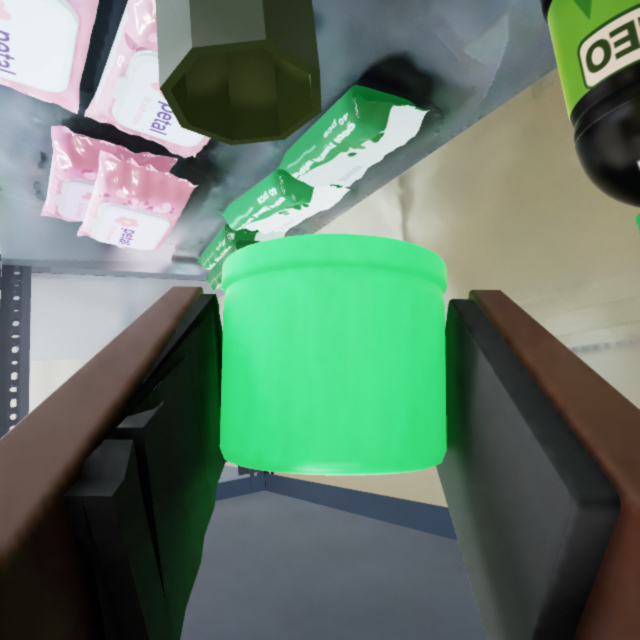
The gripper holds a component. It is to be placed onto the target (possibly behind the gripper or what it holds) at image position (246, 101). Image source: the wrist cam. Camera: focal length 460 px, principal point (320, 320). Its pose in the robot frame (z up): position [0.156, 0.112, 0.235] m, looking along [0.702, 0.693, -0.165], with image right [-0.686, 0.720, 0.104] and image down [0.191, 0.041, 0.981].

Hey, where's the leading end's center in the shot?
(333, 272)
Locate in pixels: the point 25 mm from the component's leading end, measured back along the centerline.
(332, 459)
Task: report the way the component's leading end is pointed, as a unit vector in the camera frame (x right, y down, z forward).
[0.01, -0.98, 0.18]
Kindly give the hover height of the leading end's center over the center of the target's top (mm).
28.9 mm
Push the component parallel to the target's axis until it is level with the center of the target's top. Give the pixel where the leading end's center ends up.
(312, 86)
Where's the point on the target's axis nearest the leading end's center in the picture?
(262, 283)
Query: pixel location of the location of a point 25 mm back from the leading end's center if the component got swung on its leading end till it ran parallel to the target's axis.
(354, 458)
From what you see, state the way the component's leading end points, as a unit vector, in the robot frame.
[-0.07, 0.10, -0.99]
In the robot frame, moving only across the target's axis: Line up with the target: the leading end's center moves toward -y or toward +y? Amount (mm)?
-y, 6.0 mm
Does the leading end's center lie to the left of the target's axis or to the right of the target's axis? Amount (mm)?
right, 10.2 mm
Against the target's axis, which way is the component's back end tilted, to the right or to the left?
left
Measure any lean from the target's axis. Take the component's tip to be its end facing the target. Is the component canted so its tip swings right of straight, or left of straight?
Right
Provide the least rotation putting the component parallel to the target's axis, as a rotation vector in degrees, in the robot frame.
[-6, -4, 0]
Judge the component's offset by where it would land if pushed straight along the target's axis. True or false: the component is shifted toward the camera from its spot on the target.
True
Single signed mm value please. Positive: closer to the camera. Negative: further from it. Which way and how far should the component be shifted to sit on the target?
-2.3
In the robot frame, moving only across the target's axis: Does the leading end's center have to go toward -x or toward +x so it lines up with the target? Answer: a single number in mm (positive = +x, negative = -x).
8.6
